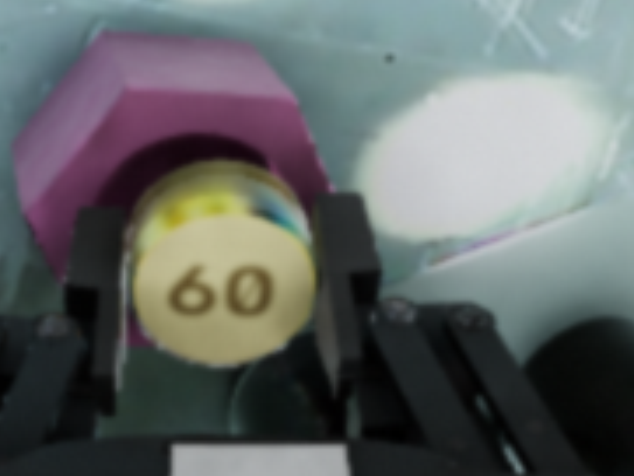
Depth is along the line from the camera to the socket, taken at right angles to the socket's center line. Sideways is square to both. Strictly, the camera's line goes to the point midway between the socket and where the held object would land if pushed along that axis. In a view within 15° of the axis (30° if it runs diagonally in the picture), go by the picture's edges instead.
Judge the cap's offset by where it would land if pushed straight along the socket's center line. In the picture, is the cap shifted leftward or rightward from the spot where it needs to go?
It's shifted rightward.

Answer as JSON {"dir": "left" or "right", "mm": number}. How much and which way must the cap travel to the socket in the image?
{"dir": "left", "mm": 2.9}

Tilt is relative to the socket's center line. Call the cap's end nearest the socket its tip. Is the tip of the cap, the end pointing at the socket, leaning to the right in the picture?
Yes
